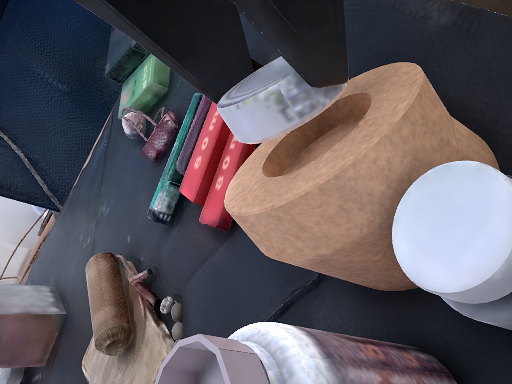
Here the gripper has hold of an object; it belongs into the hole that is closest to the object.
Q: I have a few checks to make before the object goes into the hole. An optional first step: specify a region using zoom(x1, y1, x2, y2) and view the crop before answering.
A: zoom(200, 0, 440, 240)
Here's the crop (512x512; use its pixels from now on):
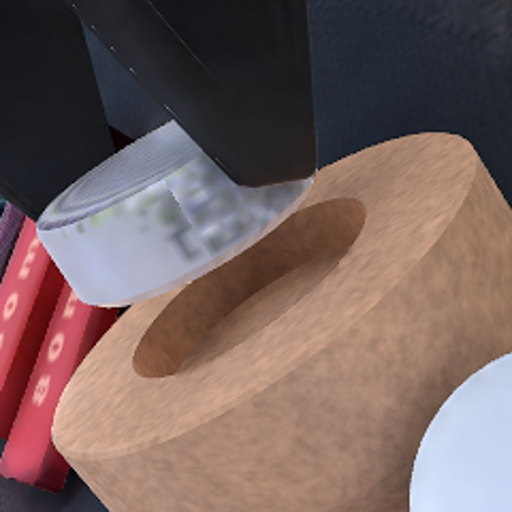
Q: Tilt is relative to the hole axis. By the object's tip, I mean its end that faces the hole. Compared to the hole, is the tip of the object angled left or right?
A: Left.
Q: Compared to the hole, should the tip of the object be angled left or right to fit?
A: Right.
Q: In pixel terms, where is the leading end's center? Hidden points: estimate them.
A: (199, 238)
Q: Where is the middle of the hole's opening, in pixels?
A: (243, 285)
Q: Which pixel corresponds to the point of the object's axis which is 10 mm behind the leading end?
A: (164, 174)
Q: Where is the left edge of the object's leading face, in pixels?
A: (82, 306)
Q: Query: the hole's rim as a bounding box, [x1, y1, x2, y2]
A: [132, 197, 366, 378]
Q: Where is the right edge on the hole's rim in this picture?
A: (360, 199)
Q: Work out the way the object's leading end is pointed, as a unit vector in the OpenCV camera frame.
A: [0.50, 0.80, 0.34]
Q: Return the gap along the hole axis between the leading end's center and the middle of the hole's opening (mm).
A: 8.7
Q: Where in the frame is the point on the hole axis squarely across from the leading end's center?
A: (207, 236)
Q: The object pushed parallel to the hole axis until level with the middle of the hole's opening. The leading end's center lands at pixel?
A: (235, 287)
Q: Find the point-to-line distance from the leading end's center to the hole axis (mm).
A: 2.0
